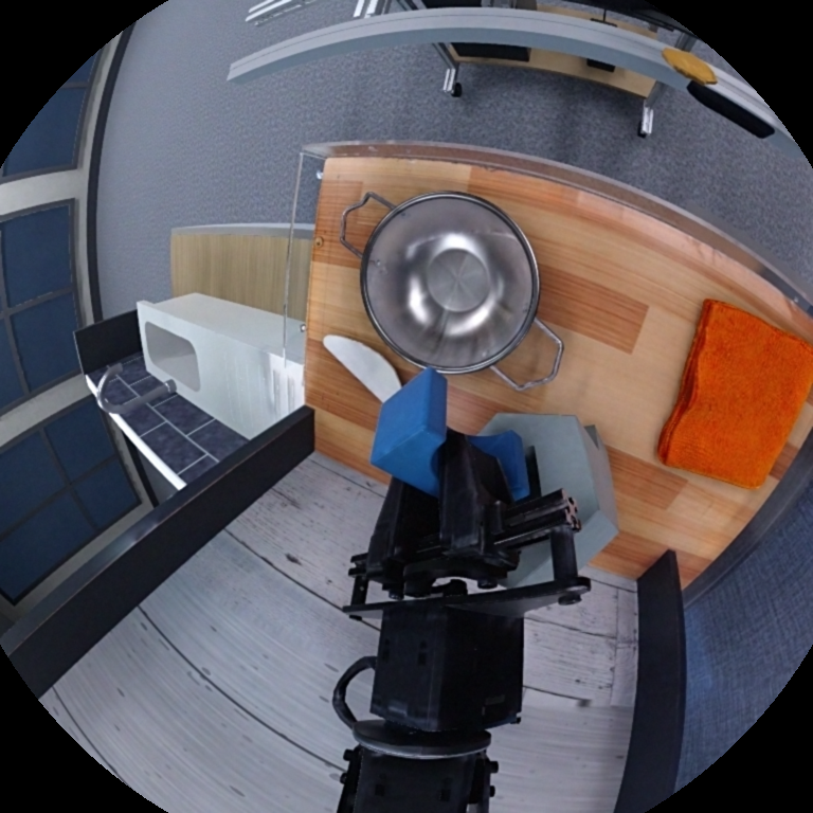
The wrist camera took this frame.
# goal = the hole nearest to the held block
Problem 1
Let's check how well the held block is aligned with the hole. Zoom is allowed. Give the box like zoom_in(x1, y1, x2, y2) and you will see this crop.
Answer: zoom_in(350, 310, 610, 570)
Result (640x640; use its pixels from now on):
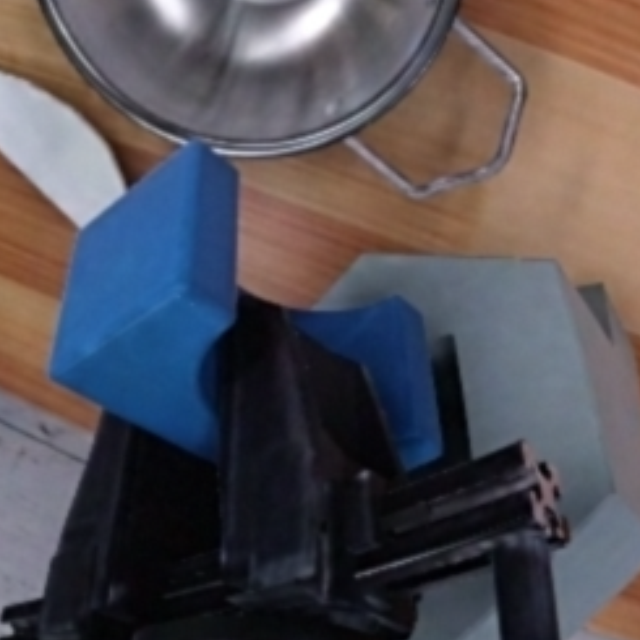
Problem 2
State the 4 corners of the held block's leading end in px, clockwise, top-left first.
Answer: (301, 378), (425, 314), (448, 455), (306, 512)
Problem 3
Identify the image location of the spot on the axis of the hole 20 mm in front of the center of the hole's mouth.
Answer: (325, 402)
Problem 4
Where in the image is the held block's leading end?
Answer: (368, 413)
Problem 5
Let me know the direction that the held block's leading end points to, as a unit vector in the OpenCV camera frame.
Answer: [0.75, 0.51, 0.43]
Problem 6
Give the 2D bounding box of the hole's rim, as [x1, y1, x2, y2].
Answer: [303, 331, 479, 551]
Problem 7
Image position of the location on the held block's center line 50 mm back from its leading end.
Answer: (169, 283)
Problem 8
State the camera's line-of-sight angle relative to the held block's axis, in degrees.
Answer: 44°
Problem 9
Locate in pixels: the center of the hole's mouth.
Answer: (383, 442)
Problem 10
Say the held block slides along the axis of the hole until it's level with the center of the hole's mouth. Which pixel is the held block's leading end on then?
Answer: (382, 424)
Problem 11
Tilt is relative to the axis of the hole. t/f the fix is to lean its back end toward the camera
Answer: true
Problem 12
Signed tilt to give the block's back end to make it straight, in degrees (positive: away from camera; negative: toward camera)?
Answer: -5°
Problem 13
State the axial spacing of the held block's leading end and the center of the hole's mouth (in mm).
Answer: 5.4 mm
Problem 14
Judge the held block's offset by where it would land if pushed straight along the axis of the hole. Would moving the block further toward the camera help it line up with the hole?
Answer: Yes
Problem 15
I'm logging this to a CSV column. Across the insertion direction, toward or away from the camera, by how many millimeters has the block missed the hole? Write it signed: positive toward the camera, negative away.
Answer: -2.8
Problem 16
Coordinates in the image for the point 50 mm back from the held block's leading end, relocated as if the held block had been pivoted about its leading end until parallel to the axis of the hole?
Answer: (187, 283)
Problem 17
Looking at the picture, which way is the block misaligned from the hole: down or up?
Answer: Up
